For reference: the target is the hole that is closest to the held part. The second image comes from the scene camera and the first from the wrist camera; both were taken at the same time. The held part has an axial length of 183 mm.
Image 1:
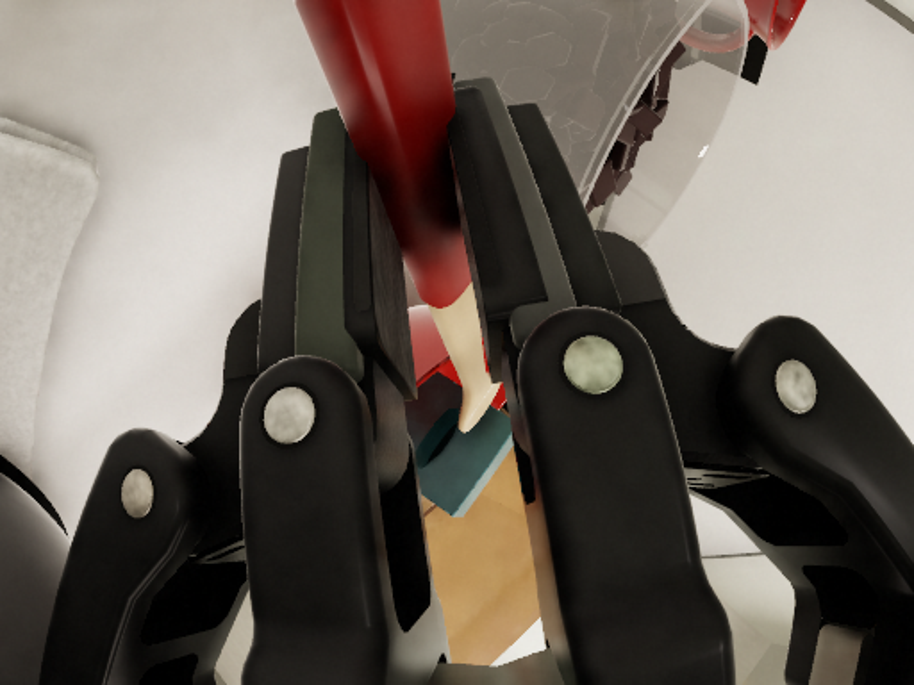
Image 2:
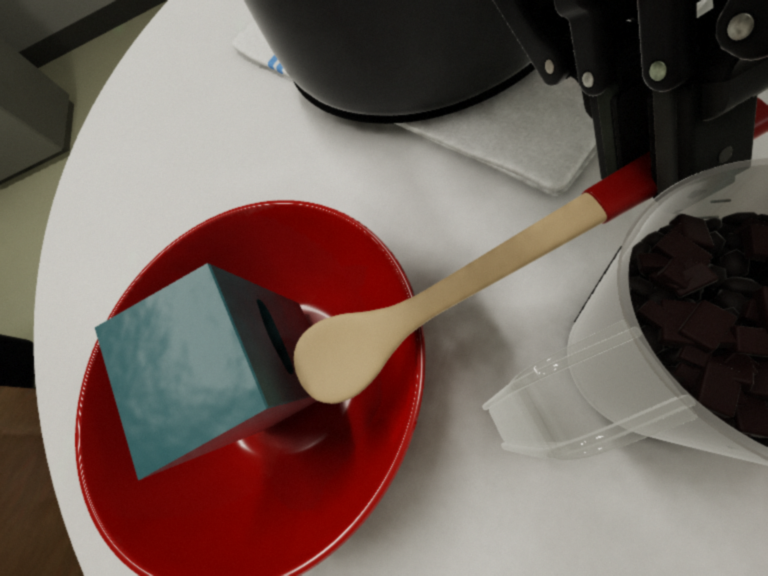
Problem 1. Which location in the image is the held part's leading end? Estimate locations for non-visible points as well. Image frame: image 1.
(482, 410)
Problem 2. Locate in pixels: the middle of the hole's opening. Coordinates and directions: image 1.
(437, 438)
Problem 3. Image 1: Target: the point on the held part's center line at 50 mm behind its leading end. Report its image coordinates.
(474, 379)
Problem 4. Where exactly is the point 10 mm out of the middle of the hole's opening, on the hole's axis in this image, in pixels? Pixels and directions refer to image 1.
(434, 434)
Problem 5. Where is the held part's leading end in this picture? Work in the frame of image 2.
(300, 379)
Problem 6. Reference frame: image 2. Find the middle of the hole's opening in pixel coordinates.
(274, 335)
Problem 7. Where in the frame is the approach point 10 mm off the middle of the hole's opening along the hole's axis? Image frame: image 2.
(296, 323)
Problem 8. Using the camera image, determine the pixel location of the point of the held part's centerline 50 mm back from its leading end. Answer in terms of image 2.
(421, 308)
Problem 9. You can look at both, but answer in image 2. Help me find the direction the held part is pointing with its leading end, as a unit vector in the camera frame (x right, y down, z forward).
[-0.86, 0.51, 0.03]
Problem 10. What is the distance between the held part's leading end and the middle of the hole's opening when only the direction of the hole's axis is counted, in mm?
6.4 mm
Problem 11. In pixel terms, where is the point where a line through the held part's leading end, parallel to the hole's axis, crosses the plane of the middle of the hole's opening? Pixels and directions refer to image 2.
(284, 387)
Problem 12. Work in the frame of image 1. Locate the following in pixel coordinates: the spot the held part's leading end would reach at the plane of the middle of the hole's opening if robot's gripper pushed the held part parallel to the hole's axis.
(483, 413)
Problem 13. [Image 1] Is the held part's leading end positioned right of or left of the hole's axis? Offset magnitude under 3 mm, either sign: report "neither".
Right
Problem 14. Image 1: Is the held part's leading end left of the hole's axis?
No
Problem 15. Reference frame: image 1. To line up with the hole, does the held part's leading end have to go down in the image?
Yes
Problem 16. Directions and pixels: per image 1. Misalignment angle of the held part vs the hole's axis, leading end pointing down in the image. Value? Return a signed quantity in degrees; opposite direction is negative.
-1
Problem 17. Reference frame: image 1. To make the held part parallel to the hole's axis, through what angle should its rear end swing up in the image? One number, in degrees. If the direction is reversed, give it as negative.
1
